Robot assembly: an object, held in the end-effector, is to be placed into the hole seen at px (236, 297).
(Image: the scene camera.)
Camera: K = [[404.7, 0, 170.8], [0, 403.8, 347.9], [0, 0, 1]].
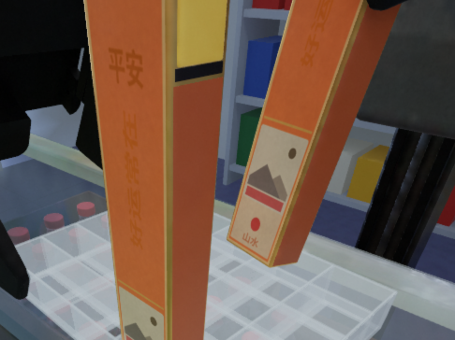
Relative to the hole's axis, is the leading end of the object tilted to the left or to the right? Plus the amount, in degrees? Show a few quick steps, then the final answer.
Leading end at (260, 252)
50 mm back along its center line: (339, 17)
If it were straight, that would be at (300, 12)
The difference has a component of 42.2 px to the right
At about 5.42 px/mm, that's 42.2 / 5.42 = 7.8 mm
Its top leans asin(7.8 / 50) = 9° that way, so its leading end points to the left
So: 9° left

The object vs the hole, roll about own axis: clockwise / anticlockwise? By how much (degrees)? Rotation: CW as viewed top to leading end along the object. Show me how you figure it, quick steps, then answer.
Across its leading end, its midline runs from (239, 238) to (284, 266)
Matched to the hole, that would run from (235, 239) to (287, 266)
So it's rolled about 9° clockwise
So: 9° clockwise

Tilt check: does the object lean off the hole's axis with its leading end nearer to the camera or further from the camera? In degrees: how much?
9° nearer

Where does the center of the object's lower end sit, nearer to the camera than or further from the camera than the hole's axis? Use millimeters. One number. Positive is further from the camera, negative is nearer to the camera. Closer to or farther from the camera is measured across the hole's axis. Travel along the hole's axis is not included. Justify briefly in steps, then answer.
Leading end at (260, 252), hole at (236, 297)
Gap along the axis ≈ 10.1 mm
Pushed straight in, it lands at (255, 283)
Its miss has a component of 16.3 px further from the camera
Scale that way ≈ 2.05 px/mm
Offset = 16.3 / 2.05 = 8.0 mm
So: 8.0

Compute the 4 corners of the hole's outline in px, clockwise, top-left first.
(195, 292), (226, 274), (278, 302), (248, 323)

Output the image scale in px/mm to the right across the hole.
3.7
